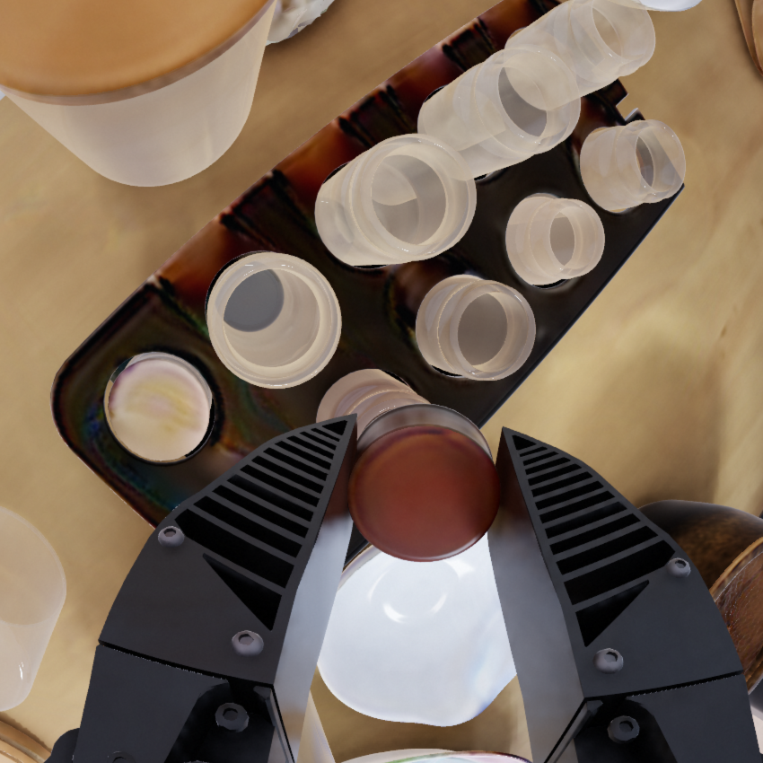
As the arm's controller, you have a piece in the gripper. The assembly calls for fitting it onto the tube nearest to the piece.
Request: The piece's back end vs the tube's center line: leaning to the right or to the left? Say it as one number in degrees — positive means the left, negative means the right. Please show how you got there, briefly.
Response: Leading end at [421, 471]
10 mm back along its center line: [423, 488]
If it were straight, that would be at [439, 487]
The difference has a component of 15.7 px to the left
At about 4.73 px/mm, that's 15.7 / 4.73 = 3.3 mm
Its back end leans asin(3.3 / 10) = 19° that way, so its leading end points to the right
Answer: +19
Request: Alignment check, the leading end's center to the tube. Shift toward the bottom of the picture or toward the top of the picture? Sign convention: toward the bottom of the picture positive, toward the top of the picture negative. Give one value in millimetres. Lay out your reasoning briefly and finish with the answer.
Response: Leading end at [421, 471], tube at [401, 451]
Gap along the axis ≈ 12.8 mm
Pushed straight on, it lands at [402, 453]
Its miss has a component of 1.6 px toward the bottom of the picture
Scale that way ≈ 3.92 px/mm
Offset = 1.6 / 3.92 = 0.4 mm
Answer: -0.4
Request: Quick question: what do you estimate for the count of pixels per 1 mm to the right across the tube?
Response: 4.0
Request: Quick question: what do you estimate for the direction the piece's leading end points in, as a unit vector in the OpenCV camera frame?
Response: [-0.07, 0.01, 1.00]
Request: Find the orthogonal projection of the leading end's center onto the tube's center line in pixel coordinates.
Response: [420, 469]
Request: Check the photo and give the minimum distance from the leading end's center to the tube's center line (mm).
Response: 0.5 mm
